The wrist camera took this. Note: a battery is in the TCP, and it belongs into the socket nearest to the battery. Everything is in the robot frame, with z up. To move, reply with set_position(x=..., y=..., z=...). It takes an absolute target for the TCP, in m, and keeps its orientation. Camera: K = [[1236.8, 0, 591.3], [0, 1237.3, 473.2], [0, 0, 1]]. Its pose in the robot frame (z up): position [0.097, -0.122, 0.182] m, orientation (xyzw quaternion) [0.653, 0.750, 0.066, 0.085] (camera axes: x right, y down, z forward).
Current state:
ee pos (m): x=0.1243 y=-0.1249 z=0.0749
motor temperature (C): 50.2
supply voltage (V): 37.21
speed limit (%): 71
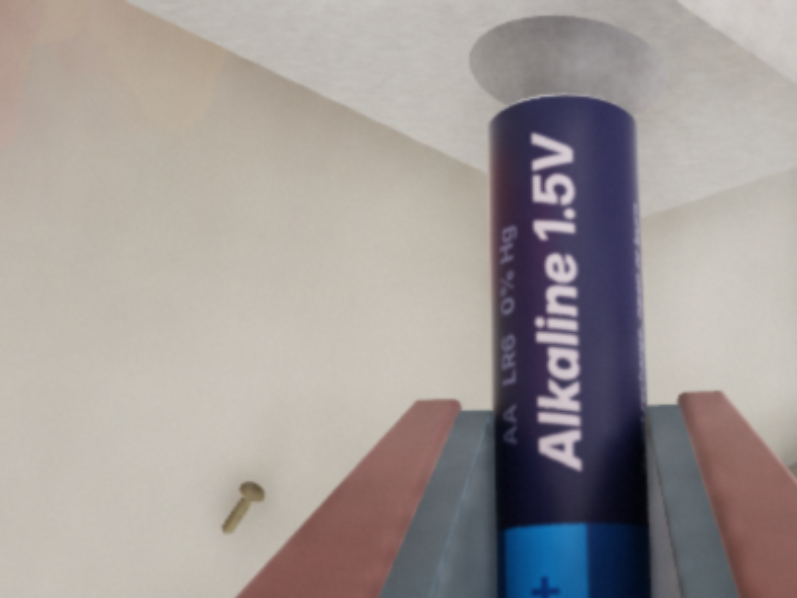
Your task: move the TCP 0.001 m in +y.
set_position(x=0.1243, y=-0.1239, z=0.0749)
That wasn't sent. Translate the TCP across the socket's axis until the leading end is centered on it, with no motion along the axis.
set_position(x=0.1236, y=-0.1246, z=0.0764)
